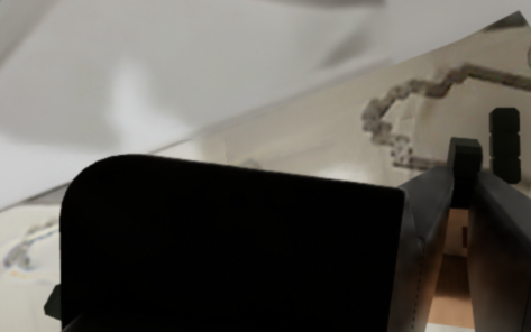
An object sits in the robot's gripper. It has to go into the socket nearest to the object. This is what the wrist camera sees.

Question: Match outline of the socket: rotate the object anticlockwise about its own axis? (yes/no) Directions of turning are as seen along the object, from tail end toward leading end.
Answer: no

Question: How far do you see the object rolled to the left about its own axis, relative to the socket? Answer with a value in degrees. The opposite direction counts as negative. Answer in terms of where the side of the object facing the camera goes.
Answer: -9

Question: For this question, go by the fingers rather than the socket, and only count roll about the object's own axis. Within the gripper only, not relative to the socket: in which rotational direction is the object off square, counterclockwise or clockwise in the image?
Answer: Counterclockwise

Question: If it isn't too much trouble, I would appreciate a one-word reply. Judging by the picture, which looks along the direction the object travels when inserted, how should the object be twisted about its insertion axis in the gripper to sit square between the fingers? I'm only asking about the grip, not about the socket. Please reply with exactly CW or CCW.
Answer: CW

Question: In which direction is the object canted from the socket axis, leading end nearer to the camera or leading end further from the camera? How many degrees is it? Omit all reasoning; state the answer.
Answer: 0°

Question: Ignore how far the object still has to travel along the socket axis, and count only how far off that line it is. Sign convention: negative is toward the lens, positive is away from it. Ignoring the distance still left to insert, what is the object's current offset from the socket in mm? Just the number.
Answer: 2

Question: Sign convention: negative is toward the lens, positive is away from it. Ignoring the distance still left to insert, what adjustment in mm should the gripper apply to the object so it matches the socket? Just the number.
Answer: -2

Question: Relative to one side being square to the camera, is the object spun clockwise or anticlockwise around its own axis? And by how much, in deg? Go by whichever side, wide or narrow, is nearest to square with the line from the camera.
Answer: 13° anticlockwise
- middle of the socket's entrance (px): [480, 238]
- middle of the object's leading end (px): [458, 203]
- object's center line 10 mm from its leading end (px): [464, 165]
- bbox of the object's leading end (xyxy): [442, 194, 473, 212]
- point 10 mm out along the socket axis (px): [487, 200]

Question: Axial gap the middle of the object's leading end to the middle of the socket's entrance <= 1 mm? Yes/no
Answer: no
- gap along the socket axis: 7 mm
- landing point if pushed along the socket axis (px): [454, 230]
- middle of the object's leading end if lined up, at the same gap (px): [485, 211]
